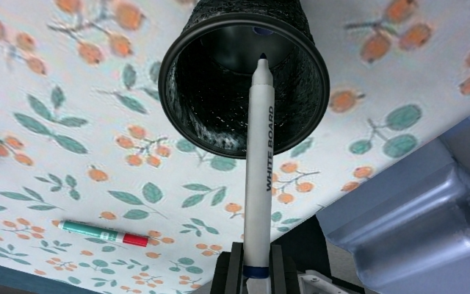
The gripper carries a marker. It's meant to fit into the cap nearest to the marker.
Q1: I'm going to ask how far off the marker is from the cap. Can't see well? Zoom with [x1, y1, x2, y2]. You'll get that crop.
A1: [220, 0, 340, 120]
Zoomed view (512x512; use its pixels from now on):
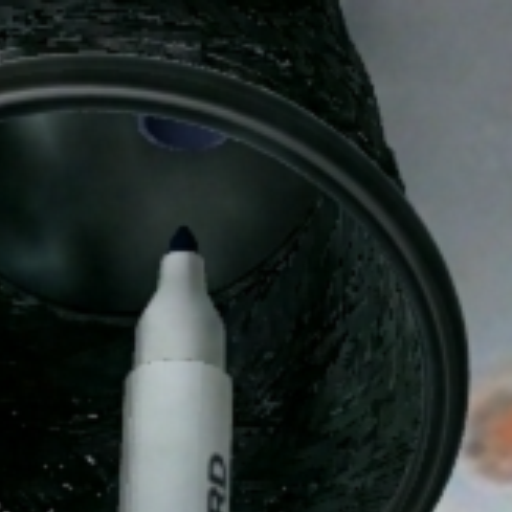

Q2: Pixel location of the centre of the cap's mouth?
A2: (188, 121)

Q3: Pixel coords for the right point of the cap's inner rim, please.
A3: (232, 121)

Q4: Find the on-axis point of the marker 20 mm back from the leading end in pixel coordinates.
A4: (179, 347)

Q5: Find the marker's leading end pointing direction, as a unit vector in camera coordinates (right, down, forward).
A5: [0.06, -0.96, 0.28]

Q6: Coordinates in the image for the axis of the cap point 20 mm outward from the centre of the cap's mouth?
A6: (184, 236)

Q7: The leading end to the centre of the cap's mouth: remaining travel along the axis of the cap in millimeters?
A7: 20.4 mm

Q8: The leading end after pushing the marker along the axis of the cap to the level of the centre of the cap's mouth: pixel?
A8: (187, 109)

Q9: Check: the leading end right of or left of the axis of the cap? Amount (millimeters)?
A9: 0.1 mm left

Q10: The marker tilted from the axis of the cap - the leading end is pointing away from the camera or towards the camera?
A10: Away

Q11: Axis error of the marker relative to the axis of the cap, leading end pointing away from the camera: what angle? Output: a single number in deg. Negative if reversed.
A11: 3.3

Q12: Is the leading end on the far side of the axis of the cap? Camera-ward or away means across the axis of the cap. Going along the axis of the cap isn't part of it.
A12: No

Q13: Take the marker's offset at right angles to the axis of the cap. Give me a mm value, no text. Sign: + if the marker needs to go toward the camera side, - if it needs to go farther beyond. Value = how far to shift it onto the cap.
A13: -2.8
